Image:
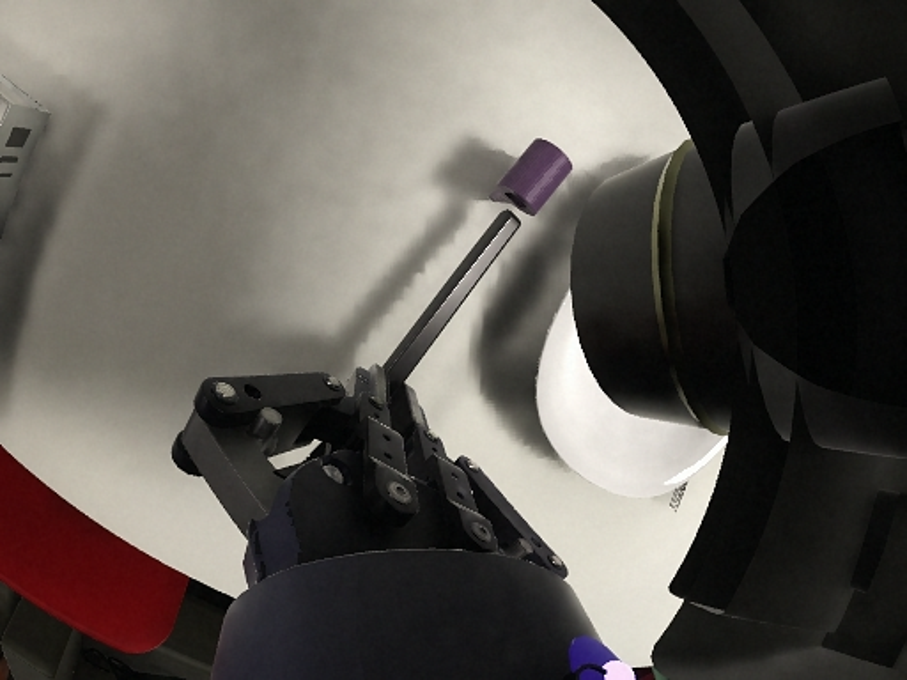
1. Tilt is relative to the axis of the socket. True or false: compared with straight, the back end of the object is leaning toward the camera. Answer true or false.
true
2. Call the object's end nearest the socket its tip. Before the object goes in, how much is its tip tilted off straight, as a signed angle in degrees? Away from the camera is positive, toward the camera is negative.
+3°
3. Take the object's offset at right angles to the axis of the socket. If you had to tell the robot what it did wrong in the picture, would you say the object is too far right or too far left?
I'd say it's too far right.
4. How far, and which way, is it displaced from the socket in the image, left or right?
4 mm right
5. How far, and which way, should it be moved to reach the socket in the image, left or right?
4 mm left
